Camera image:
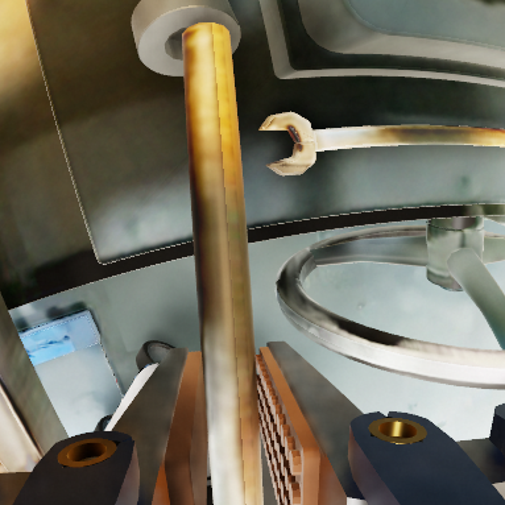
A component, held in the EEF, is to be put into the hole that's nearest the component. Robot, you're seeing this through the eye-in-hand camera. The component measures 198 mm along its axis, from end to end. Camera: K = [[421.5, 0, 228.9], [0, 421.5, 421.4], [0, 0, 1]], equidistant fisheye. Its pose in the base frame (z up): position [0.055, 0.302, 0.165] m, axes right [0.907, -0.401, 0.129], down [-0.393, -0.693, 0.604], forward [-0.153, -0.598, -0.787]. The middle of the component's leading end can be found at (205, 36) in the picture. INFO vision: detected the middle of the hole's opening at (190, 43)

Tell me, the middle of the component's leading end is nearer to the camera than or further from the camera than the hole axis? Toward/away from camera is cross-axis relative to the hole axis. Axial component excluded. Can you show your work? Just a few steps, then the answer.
Leading end at (205, 36), hole at (190, 43)
Gap along the axis ≈ 4.1 mm
Pushed straight in, it lands at (202, 27)
Its miss has a component of 11.9 px nearer to the camera
Scale that way ≈ 2.34 px/mm
Offset = 11.9 / 2.34 = 5.1 mm
Answer: nearer
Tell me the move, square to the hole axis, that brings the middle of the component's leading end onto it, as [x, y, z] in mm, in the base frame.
[-4.5, -2.3, -4.8]
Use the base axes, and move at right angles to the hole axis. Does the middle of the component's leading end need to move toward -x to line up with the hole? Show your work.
Move to the right ≈ -4.8 mm, along [0.98, -0.13, 0.13]
Move further from the camera ≈ 5.1 mm, along [0.03, -0.57, -0.82]
x: -4.8 × 0.98 + 5.1 × 0.03 = -4.6 mm
Answer: yes
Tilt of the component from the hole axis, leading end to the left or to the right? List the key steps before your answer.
Leading end at (205, 36)
50 mm back along its center line: (217, 193)
If it were straight, that would be at (253, 176)
The difference has a component of 39.8 px to the left
At about 4.34 px/mm, that's 39.8 / 4.34 = 9.2 mm
Its rear end leans asin(9.2 / 50) = 11° that way, so its leading end points to the right
Answer: right
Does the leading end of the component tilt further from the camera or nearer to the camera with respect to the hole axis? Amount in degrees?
7° nearer
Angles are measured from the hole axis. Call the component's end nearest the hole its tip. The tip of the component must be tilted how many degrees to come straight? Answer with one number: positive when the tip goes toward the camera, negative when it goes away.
-7°
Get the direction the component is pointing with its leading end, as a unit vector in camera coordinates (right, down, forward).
[-0.07, -0.97, -0.22]
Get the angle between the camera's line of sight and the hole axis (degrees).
43
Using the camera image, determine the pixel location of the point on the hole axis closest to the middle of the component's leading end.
(192, 52)
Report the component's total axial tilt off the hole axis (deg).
13
